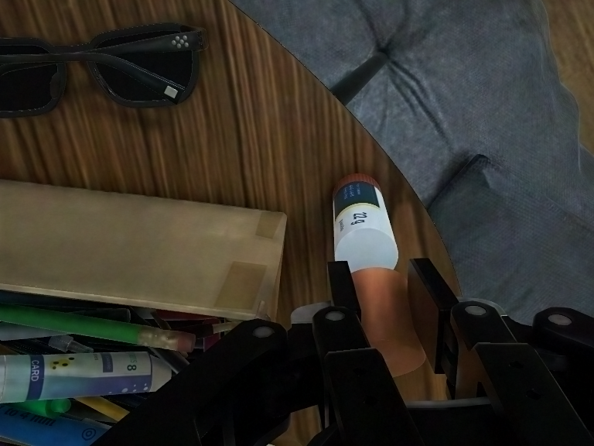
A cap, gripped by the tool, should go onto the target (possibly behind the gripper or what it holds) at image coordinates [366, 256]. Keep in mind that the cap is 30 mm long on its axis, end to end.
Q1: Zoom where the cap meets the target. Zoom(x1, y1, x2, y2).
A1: zoom(270, 190, 460, 380)
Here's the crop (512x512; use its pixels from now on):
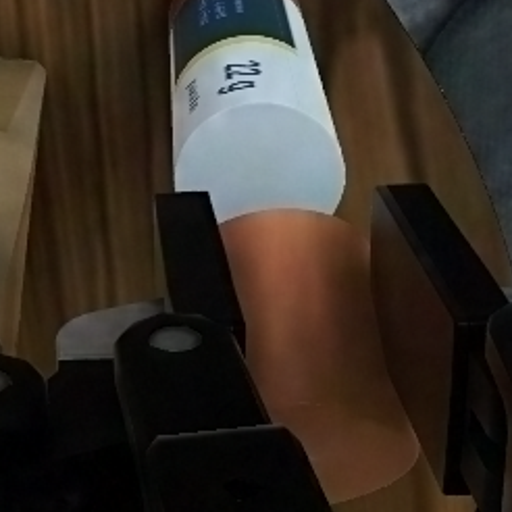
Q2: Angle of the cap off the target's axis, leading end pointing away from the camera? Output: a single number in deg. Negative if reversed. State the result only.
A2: -21.7
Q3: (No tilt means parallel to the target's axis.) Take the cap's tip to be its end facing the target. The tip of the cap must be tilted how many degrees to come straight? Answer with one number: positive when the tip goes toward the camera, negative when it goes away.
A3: -21.7°
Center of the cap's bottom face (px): (272, 270)
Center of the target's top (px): (259, 179)
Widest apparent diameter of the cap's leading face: 200 px
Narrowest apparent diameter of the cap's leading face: 119 px
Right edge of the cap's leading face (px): (372, 256)
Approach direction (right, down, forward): [0.06, -0.40, 0.91]
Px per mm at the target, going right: 6.4
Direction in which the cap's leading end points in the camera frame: [-0.03, -0.71, 0.71]
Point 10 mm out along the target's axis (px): (263, 210)
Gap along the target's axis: 26.7 mm
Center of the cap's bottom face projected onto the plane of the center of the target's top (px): (259, 181)
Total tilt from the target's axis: 21.8 degrees
